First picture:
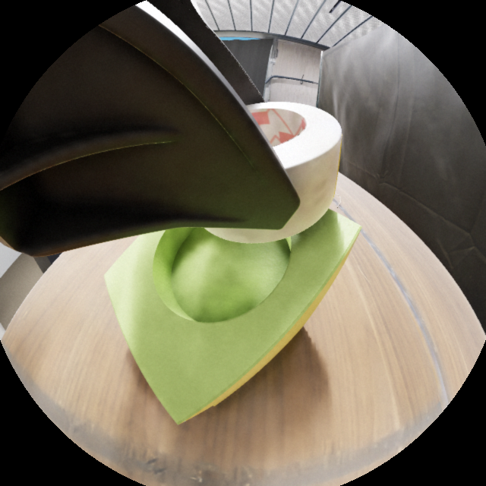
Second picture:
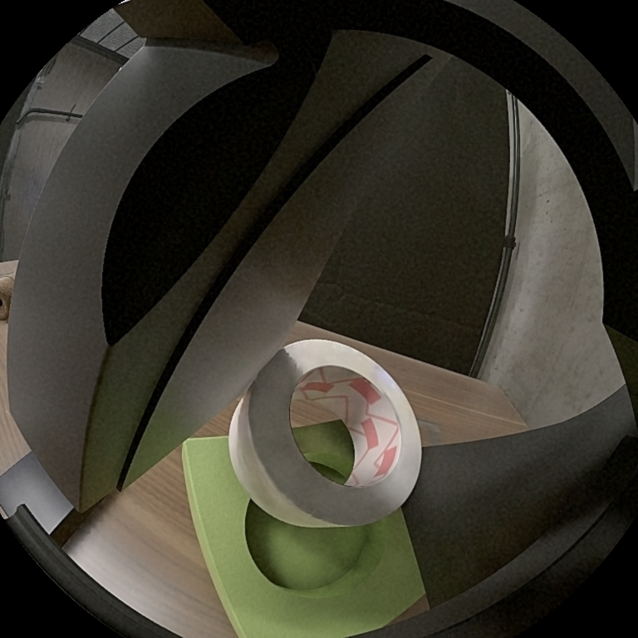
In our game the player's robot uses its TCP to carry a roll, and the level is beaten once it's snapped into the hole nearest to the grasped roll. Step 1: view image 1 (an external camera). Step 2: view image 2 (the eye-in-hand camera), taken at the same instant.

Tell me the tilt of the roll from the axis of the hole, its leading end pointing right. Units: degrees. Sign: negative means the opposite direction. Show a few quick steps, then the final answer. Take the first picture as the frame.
Leading end at [260, 181]
10 mm back along its center line: [256, 163]
If it were straight, that would be at [256, 163]
The difference has a component of 0.2 px right
At about 2.31 px/mm, that's 0.2 / 2.31 = 0.1 mm
Its tail end leans asin(0.1 / 10) = 1° that way, so its leading end points left
Answer: -1
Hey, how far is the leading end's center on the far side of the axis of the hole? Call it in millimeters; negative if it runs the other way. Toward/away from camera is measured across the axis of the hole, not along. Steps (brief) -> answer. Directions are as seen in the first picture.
The first picture: leading end at [260, 181], hole at [212, 245]
The second picture: leading end at [311, 445], hole at [326, 525]
Let g be the gap along the axis, d the offset away from the first picture's camera, and s the offset to the right in the first picture
s ≈ 31.0 mm
In the first picture it looks 10.8 mm out along the axis: 0.64 g + 0.73 d - 0.23 s = 10.8
In the second picture it looks -5.6 mm out along the axis: 0.49 g - 0.86 d + 0.1 s = -5.6
Solving: g = 10.0 mm, d = 15.8 mm
Answer: 15.8
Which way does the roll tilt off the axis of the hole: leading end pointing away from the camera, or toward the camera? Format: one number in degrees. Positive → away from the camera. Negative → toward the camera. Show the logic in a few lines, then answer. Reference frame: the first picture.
Leading end at [260, 181]
10 mm back along its center line: [256, 163]
If it were straight, that would be at [256, 163]
The difference has a component of 0.2 px toward the camera
At about 1.32 px/mm, that's 0.2 / 1.32 = 0.2 mm
Its tail end leans asin(0.2 / 10) = 1° that way, so its leading end points away from the camera
Answer: 1
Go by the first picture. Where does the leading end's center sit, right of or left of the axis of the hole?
right
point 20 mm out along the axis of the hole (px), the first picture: [192, 216]
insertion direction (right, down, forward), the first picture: [0.25, 0.52, 0.81]
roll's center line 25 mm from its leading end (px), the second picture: [346, 425]
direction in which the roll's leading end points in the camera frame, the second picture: [-0.48, 0.64, 0.60]
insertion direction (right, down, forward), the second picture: [-0.47, 0.64, 0.61]
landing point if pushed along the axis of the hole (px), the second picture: [301, 451]
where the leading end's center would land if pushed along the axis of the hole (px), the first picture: [264, 196]
